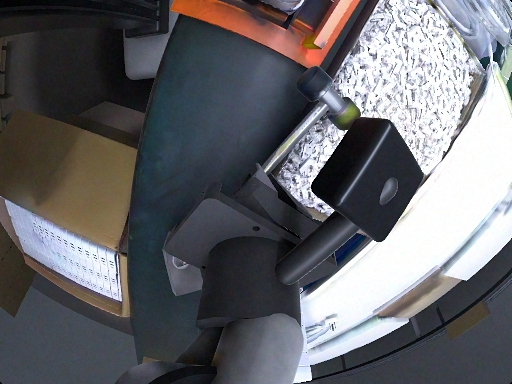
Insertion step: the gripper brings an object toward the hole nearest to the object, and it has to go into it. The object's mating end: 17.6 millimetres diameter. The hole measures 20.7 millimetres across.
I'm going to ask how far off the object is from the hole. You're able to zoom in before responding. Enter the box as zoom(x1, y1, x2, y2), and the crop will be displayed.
zoom(140, 210, 240, 310)
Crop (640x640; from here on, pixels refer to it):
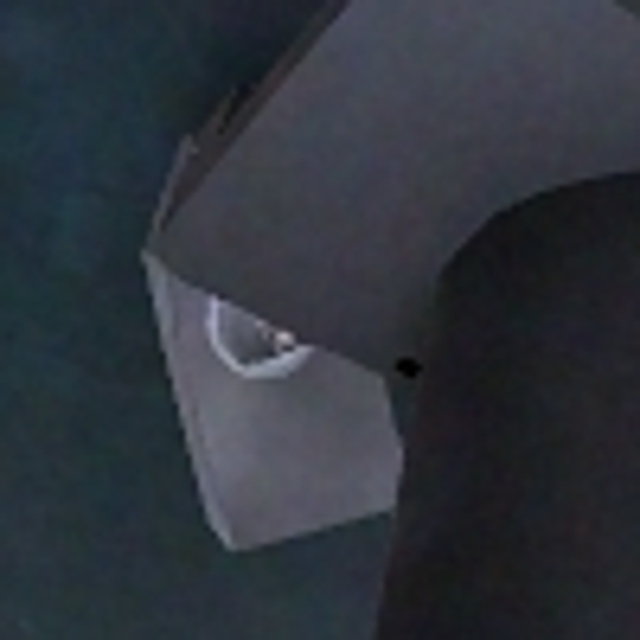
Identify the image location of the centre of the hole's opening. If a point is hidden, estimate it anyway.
(263, 321)
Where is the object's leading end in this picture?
(279, 332)
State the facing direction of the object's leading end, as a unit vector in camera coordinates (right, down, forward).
[-0.63, 0.67, 0.40]
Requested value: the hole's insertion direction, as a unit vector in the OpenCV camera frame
[-0.53, 0.19, 0.83]
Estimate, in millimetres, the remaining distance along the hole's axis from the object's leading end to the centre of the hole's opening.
Can't tell exactly from nearly end-on: probably 0 to 30 mm. A side view would settle it.
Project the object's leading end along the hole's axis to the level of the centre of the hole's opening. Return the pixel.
(264, 325)
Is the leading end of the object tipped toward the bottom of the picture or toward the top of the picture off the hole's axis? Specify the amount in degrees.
Can't tell exactly from this view: probably between 21° down and 97° down. I'd look again from closer, or from another side.
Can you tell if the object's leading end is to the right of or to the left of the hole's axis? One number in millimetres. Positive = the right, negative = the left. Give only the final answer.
0.1
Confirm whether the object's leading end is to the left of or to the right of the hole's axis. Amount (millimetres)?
right, 0.1 mm
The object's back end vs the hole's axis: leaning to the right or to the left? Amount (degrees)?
Hard to tell from this view: probably between 8° left and 68° right. A closer look or another angle would help.
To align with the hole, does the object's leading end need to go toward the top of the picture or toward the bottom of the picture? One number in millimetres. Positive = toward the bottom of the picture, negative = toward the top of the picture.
-0.8
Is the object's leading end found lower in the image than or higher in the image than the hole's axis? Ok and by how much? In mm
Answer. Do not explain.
lower, 0.8 mm
